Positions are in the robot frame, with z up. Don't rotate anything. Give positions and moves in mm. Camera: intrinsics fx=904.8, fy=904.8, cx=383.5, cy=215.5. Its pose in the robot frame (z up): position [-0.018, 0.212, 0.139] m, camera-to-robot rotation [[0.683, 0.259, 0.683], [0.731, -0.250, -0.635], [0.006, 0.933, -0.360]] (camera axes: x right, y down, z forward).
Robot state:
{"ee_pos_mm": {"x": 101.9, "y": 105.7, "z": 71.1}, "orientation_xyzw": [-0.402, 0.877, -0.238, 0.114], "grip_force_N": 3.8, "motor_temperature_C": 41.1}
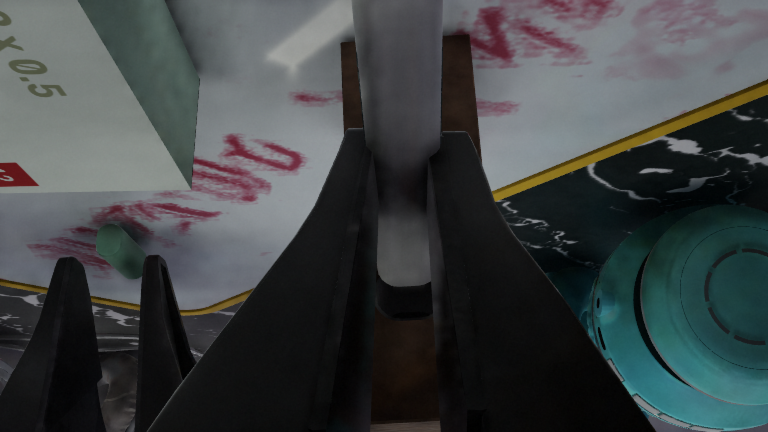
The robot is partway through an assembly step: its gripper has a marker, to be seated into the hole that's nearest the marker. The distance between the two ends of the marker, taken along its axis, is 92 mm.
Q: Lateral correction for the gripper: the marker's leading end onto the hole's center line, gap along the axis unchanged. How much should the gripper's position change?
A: {"x": 0.2, "y": 0.3, "z": 5.3}
